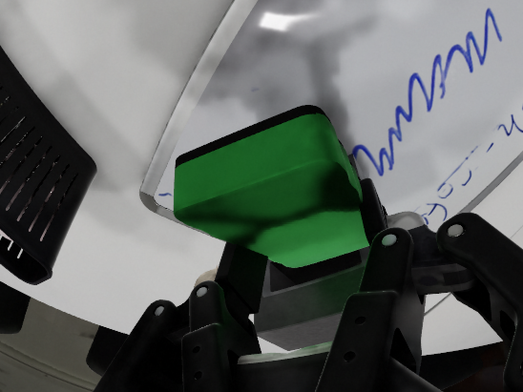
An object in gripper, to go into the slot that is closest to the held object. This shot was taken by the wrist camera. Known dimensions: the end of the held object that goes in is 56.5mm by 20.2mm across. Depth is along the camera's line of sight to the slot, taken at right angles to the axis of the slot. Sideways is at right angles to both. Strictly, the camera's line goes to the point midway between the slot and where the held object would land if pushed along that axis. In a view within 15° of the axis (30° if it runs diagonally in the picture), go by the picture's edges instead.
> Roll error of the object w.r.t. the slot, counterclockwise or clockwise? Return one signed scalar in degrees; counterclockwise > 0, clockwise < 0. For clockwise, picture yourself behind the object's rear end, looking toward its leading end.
-1
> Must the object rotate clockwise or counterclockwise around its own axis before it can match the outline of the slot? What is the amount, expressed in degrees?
counterclockwise, 1°
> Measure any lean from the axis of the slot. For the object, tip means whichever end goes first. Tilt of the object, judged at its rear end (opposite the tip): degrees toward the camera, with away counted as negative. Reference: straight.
20°
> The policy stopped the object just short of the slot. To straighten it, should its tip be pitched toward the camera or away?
Its tip should be pitched toward the camera.
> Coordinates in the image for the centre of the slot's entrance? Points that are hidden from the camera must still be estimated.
(312, 263)
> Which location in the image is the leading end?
(334, 239)
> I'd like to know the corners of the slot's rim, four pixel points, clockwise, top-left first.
(269, 262), (355, 231), (362, 263), (270, 292)
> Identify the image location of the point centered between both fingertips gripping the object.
(306, 214)
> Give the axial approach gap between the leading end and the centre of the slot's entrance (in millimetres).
9.9 mm
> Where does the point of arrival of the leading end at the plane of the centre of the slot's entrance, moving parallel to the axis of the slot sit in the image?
(341, 248)
